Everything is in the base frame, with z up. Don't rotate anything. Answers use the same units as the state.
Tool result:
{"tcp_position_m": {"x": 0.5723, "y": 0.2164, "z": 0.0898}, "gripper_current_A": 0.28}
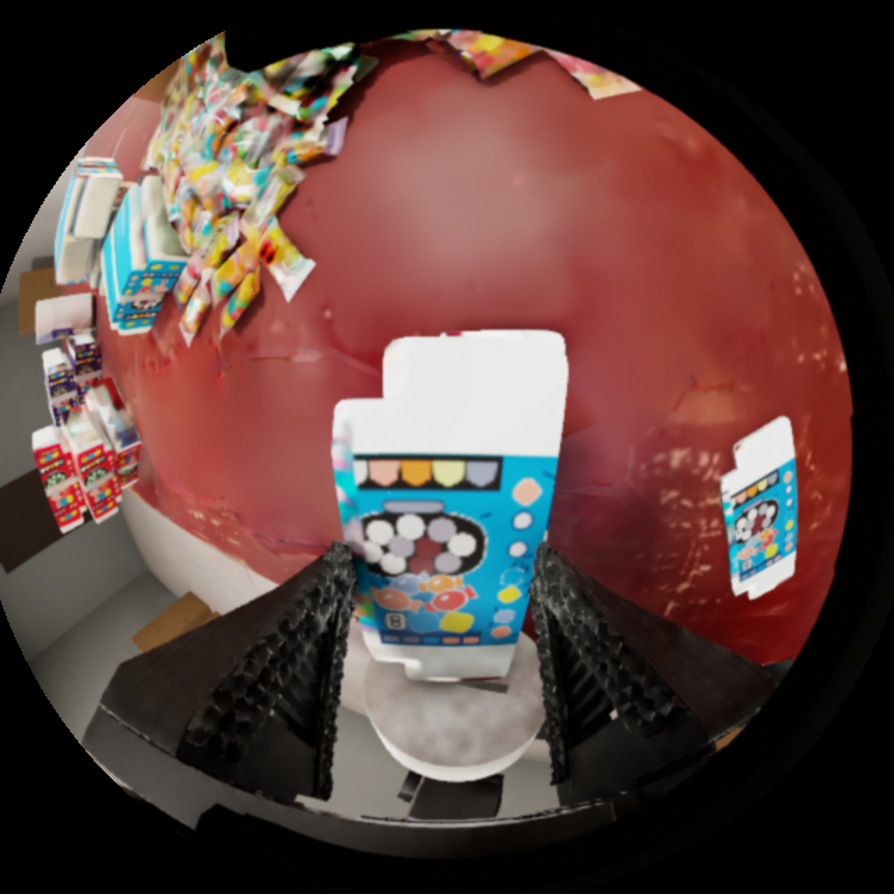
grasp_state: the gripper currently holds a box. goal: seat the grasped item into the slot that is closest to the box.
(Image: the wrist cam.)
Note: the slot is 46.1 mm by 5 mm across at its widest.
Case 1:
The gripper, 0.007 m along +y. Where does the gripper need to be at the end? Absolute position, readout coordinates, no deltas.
{"x": 0.5723, "y": 0.2234, "z": 0.0898}
